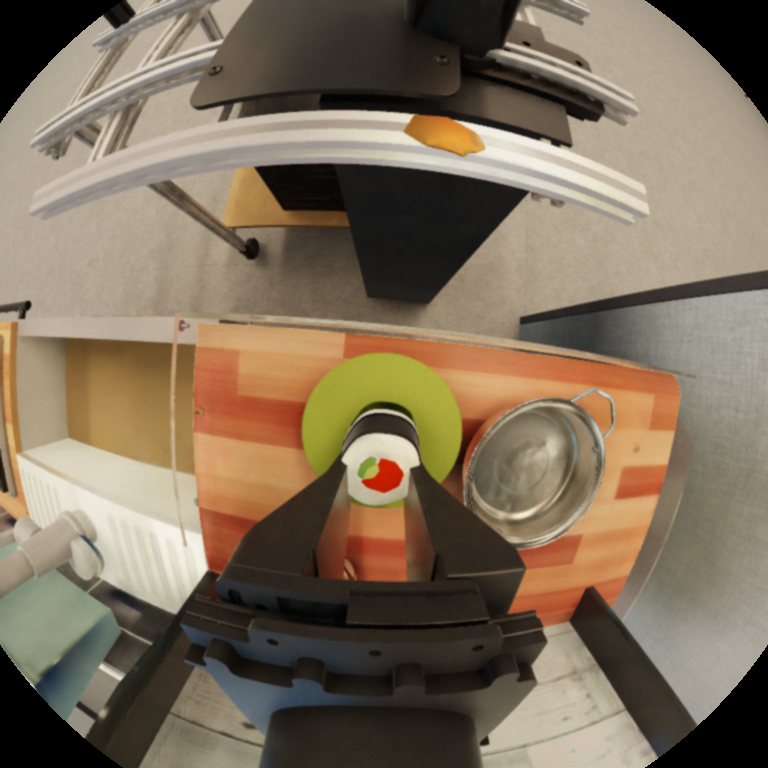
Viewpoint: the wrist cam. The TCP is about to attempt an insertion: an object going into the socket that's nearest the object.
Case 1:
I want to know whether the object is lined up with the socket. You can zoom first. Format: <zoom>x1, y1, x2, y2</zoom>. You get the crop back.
<zoom>310, 350, 450, 490</zoom>
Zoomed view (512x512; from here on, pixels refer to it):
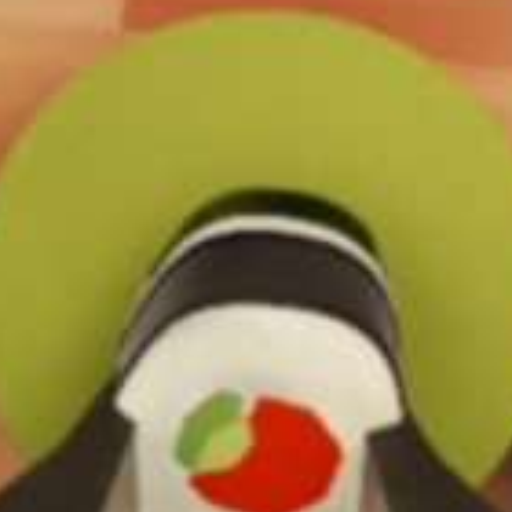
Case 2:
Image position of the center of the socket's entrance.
(263, 312)
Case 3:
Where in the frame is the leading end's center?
(260, 332)
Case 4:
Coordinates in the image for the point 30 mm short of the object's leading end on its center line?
(250, 453)
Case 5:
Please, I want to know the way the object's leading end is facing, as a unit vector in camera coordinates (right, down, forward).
[0.02, -0.26, 0.97]
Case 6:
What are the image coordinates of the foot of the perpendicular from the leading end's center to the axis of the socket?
(263, 334)
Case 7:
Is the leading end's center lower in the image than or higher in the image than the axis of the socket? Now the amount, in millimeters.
0 mm
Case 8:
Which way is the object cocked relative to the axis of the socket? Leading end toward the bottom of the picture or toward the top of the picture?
up
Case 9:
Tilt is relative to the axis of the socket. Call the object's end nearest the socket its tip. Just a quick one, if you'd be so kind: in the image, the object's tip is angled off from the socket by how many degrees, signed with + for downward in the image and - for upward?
-10°
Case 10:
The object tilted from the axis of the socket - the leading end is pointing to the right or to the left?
right
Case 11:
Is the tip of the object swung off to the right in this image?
Yes.
